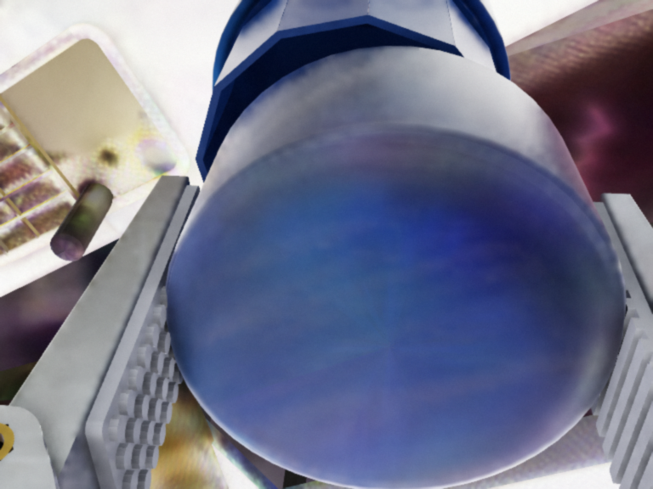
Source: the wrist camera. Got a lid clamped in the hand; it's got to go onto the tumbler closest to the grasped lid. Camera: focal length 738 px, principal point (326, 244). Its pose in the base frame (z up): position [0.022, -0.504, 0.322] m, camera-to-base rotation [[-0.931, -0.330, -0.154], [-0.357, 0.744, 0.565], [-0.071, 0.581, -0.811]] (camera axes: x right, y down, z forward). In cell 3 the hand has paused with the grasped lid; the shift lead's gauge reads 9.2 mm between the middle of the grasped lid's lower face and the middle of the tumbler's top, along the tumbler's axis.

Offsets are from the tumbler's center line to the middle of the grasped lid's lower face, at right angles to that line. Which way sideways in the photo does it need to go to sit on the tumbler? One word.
left

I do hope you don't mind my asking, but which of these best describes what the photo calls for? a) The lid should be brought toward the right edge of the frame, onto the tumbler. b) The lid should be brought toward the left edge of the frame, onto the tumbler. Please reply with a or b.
b

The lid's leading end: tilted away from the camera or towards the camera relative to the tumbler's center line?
away

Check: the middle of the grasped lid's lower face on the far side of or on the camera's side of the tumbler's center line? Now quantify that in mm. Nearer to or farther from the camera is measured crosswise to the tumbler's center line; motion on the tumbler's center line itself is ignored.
5.2 mm to the far side

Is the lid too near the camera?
No

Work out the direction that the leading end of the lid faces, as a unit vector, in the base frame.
[-0.02, 0.05, -1.00]

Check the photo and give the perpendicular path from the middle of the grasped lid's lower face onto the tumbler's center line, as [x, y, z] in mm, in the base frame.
[8.4, -2.4, 0.0]
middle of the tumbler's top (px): (353, 172)
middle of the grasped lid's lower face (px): (389, 224)
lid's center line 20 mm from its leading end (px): (389, 289)
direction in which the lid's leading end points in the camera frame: [0.07, -0.54, 0.84]
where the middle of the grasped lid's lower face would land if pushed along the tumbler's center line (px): (389, 197)
